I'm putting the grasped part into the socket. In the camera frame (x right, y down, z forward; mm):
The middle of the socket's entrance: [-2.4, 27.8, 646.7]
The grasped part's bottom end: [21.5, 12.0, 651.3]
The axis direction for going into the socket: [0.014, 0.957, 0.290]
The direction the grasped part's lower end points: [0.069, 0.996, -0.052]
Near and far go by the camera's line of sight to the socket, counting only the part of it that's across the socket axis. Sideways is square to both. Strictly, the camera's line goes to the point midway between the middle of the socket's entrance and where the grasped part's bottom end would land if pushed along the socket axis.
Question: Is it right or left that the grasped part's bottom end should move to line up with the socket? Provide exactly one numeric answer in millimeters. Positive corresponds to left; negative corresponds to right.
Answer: 24

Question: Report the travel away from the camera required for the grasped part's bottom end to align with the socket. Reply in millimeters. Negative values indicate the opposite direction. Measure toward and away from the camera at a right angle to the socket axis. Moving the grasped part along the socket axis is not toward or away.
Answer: -9

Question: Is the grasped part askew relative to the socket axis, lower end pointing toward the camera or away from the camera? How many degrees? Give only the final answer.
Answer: toward, 20°

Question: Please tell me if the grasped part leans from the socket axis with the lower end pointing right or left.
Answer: right
